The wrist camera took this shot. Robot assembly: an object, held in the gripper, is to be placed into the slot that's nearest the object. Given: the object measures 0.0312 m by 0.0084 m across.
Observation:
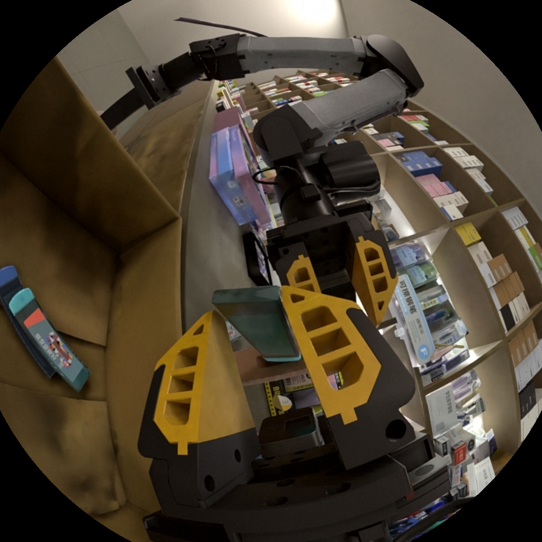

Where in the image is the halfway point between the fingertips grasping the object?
[249, 305]
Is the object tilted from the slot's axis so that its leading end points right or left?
Left
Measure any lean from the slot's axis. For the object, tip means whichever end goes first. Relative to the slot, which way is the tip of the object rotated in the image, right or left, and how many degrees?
Left, 6 degrees
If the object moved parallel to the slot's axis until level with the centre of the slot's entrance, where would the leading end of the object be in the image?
[284, 357]
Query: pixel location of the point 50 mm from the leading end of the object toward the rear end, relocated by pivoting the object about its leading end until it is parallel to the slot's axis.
[266, 345]
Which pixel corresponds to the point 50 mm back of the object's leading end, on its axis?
[273, 340]
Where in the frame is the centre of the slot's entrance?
[274, 358]
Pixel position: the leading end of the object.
[283, 357]
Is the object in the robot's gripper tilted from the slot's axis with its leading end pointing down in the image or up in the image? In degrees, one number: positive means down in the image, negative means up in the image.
4
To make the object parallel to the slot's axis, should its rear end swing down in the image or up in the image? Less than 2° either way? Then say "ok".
Down
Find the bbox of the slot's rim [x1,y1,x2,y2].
[255, 348, 294, 368]
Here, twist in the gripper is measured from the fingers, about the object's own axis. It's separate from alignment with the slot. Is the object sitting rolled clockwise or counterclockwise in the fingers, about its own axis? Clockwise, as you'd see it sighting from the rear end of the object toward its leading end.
Clockwise
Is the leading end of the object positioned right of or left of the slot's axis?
Right
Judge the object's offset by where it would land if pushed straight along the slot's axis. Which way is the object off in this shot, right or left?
It's off to the right.
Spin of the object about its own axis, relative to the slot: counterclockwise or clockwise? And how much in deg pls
Clockwise, 11°
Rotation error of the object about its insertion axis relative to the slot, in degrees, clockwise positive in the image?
+11
